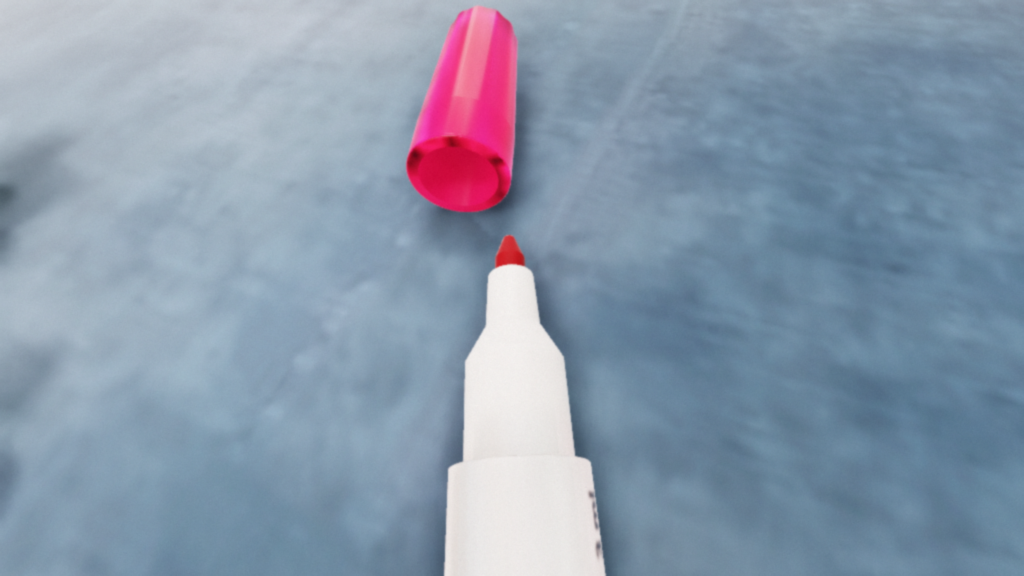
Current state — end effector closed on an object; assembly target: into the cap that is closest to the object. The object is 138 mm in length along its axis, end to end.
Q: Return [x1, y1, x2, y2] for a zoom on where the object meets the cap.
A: [340, 110, 700, 470]
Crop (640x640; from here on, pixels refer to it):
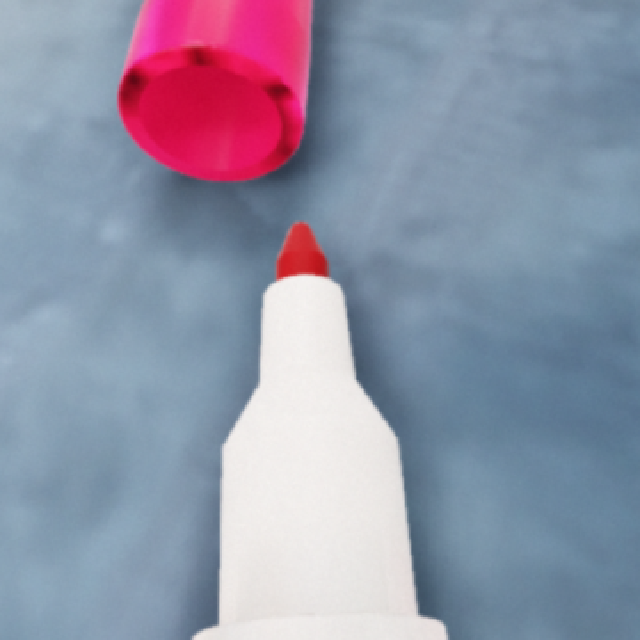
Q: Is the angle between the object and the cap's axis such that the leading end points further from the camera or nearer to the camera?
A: further
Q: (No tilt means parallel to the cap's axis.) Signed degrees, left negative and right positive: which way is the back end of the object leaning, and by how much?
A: +6°
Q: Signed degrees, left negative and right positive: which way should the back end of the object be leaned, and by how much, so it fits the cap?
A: -6°
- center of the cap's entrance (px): (210, 122)
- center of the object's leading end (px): (300, 227)
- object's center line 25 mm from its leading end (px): (314, 520)
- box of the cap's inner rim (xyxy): [139, 65, 281, 169]
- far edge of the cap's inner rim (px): (208, 169)
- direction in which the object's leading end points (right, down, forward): [-0.04, -0.85, 0.52]
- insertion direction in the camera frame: [0.07, -0.87, 0.50]
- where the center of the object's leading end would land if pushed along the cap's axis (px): (307, 140)
